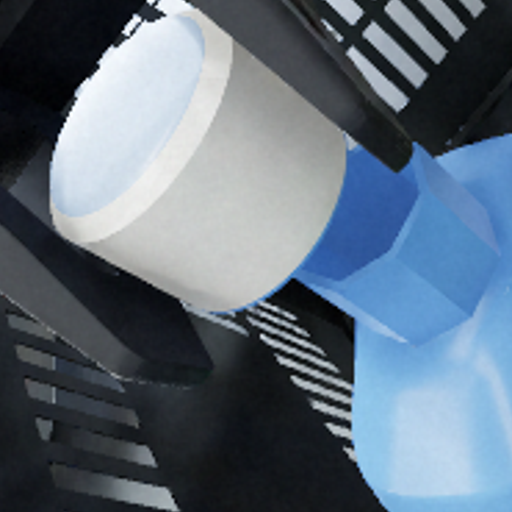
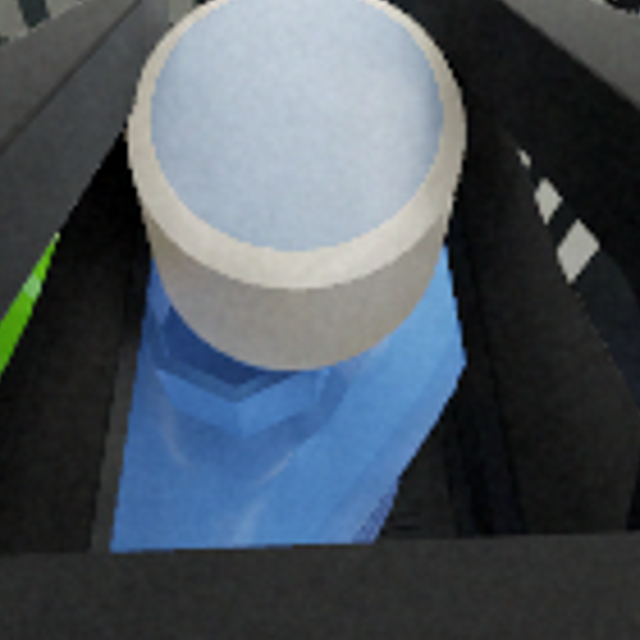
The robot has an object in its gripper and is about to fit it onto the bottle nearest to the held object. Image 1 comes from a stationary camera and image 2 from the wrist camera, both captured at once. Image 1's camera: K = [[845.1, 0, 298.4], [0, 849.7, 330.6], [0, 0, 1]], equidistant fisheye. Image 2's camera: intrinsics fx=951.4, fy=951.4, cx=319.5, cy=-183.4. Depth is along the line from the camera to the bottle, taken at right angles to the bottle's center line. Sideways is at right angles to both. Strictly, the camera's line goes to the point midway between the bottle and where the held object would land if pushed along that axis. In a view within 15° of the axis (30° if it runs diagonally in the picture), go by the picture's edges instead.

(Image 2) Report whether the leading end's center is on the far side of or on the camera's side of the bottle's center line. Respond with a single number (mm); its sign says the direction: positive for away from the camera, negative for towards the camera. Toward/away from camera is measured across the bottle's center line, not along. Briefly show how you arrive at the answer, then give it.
Image 2: leading end at [297, 214], bottle at [239, 278]
Image 1: leading end at [254, 201], bottle at [354, 210]
Let g be the gap along the axis, d the offset away from image 2's camera, and s the offset to the right in image 2
s ≈ 6.7 mm
In image 2 it looks 4.6 mm out along the axis: 0.3 g + 0.95 d - 0.09 s = 4.6
In image 1 it looks 10.3 mm out along the axis: 0.79 g - 0.61 d = 10.3
Solving: g = 13.9 mm, d = 1.1 mm
=> 1.1
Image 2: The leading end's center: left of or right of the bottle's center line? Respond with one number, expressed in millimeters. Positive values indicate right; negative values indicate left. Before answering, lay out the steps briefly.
Leading end at [297, 214], bottle at [239, 278]
Gap along the axis ≈ 13.9 mm
Pushed straight on, it lands at [298, 260]
Its miss has a component of 60.1 px right
Scale that way ≈ 8.93 px/mm
Offset = 60.1 / 8.93 = 6.7 mm
=> 6.7
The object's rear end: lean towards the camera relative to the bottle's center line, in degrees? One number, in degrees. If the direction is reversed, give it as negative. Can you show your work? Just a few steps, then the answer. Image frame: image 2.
If it were straight, the object would be seen about 20° from end-on
It's seen about 24° from end-on
Its rear end leans 24 - 20 = 4° away from the camera, so its leading end points towards the camera
=> -4
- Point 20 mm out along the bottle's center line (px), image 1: [249, 128]
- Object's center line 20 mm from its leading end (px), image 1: [132, 119]
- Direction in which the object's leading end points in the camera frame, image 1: [0.64, 0.36, 0.68]
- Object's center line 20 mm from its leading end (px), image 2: [296, 112]
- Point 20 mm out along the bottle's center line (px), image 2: [229, 210]
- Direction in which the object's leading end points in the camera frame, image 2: [-0.01, 0.73, 0.68]
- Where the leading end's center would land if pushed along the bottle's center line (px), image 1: [326, 253]
